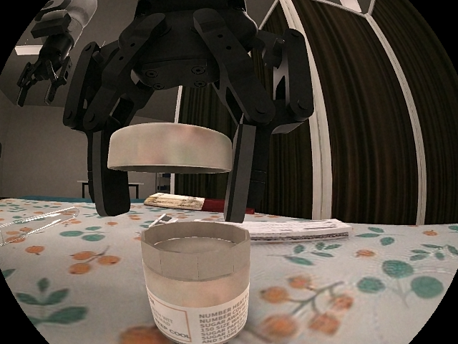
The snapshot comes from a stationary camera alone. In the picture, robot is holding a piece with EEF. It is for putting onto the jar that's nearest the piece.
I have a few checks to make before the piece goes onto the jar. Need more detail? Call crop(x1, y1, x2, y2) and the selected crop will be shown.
crop(40, 60, 290, 310)
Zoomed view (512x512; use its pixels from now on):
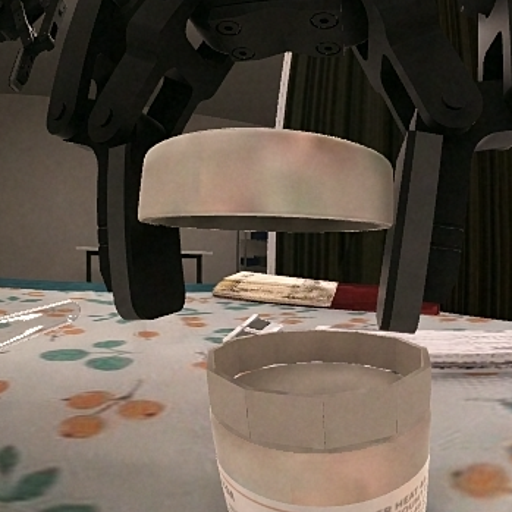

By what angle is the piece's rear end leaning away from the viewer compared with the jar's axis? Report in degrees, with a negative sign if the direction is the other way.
-1

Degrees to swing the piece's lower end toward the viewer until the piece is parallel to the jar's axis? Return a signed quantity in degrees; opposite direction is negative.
1
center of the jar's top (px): (318, 353)
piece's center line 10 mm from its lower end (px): (267, 180)
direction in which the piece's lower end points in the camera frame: [0.00, 1.00, -0.06]
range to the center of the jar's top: 7.7 cm
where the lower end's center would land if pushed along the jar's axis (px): (267, 350)
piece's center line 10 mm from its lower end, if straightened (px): (267, 180)
